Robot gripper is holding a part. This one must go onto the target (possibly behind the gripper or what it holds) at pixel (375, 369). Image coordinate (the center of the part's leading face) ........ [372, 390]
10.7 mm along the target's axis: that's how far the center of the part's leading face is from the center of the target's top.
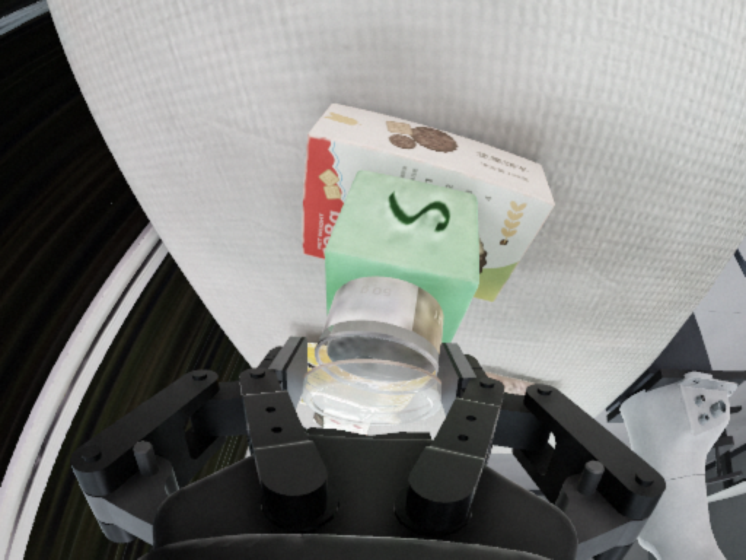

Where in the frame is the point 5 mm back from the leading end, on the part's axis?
[372, 400]
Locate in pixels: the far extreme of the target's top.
[370, 393]
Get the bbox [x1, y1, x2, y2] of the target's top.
[313, 334, 440, 395]
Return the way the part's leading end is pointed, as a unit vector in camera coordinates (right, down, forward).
[0.05, -0.77, 0.63]
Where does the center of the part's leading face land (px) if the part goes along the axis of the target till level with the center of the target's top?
[377, 369]
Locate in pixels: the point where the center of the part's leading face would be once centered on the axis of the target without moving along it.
[371, 390]
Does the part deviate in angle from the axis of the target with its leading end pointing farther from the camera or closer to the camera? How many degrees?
Closer, 1°
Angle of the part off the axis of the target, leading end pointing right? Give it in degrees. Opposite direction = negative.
-8
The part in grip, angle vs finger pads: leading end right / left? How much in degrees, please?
Right, 1°
